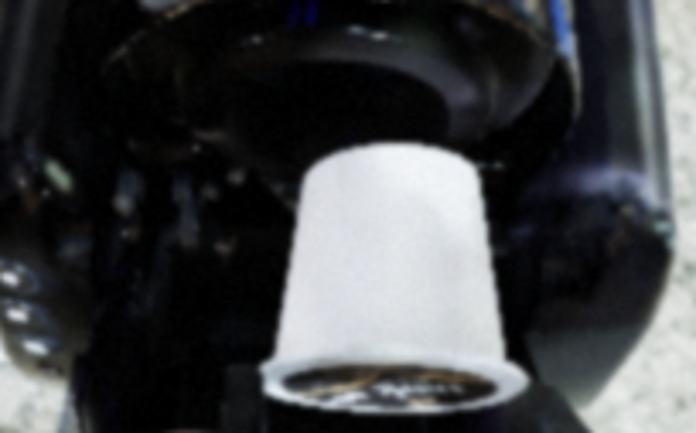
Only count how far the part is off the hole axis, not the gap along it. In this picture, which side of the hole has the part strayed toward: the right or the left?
It has strayed toward the right.
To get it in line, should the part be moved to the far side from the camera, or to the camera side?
To the camera side, 8.2 mm.
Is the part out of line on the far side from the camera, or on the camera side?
On the far side from the camera, 8.2 mm.
